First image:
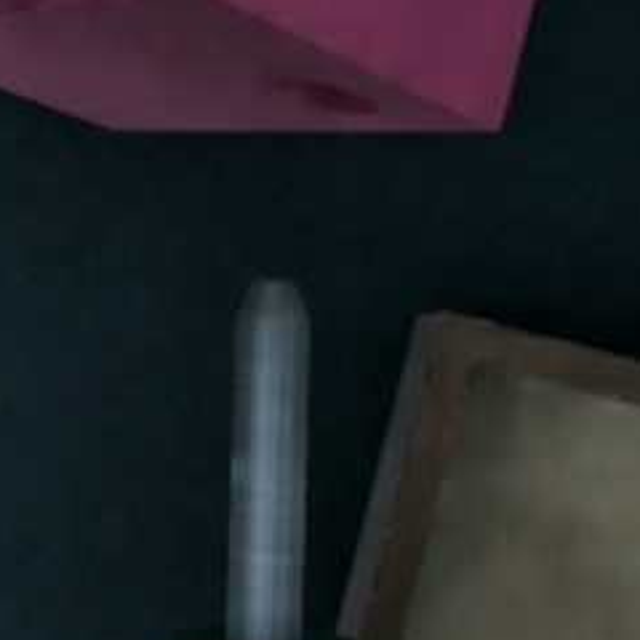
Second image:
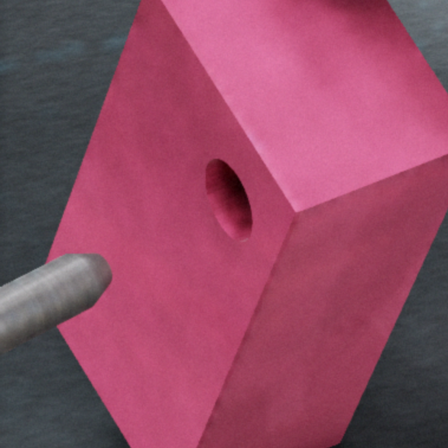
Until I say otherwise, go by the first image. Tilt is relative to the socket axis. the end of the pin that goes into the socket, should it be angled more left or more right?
right
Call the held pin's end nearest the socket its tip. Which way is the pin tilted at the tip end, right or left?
Left
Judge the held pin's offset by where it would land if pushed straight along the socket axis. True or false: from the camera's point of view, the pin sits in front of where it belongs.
False
